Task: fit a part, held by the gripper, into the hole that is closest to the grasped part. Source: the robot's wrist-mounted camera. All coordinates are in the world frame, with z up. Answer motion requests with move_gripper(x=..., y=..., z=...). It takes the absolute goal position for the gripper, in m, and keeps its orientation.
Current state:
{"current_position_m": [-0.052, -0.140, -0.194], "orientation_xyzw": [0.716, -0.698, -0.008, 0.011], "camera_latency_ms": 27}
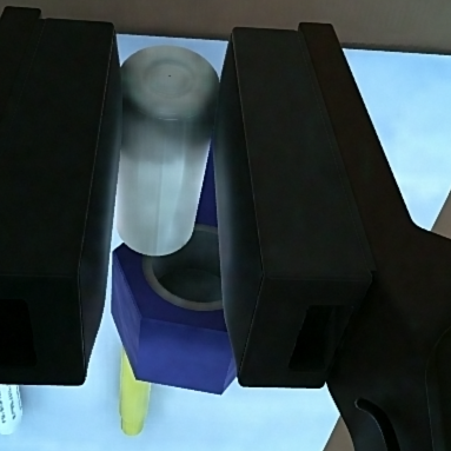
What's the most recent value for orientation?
[0.716, -0.698, -0.008, 0.011]
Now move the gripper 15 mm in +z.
move_gripper(x=-0.052, y=-0.140, z=-0.179)
